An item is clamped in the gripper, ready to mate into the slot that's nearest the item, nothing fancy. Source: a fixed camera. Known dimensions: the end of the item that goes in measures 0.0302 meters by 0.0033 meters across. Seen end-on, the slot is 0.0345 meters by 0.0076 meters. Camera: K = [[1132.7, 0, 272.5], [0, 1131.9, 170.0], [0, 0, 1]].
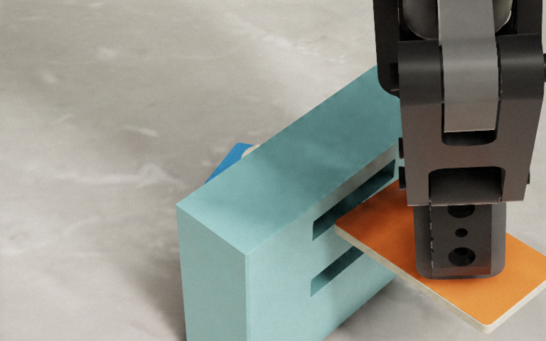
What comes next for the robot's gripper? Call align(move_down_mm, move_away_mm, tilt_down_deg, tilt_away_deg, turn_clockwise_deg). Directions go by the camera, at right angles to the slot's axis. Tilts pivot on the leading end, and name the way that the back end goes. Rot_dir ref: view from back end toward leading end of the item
align(1.9, -3.1, 0, 6, -2)

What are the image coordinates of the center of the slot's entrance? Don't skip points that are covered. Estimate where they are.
[354, 198]

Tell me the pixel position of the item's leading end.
[370, 201]

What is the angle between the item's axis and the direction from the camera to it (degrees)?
59.5°

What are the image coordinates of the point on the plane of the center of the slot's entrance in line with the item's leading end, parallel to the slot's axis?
[362, 195]
